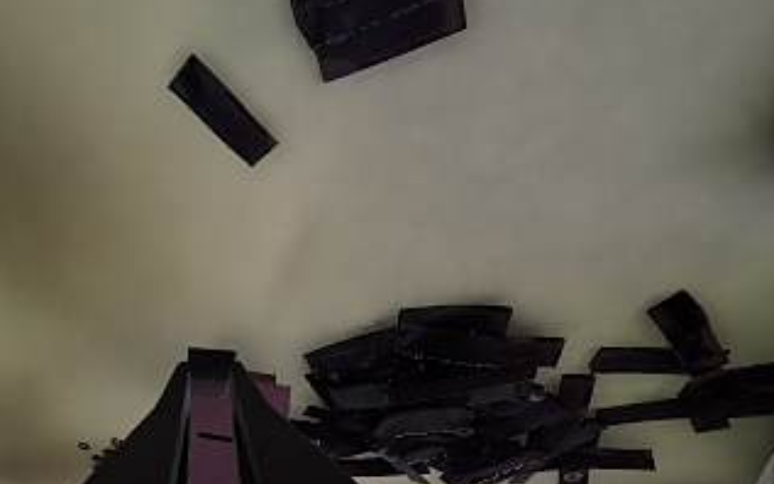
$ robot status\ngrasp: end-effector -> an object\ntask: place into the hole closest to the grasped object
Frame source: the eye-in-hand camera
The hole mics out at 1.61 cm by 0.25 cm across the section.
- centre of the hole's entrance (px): [216, 437]
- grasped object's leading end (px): [203, 396]
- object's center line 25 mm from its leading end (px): [206, 379]
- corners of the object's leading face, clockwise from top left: [185, 393], [222, 396], [221, 399], [185, 396]
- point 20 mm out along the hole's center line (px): [219, 430]
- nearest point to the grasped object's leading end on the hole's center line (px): [220, 429]
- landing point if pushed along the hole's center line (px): [201, 407]
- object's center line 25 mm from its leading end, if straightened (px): [206, 381]

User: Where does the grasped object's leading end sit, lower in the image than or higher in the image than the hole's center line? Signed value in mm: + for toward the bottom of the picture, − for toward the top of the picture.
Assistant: -13.3

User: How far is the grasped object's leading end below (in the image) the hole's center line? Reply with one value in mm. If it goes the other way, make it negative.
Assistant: -13.3

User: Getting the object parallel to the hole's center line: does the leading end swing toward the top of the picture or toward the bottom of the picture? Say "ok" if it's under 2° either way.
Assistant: ok
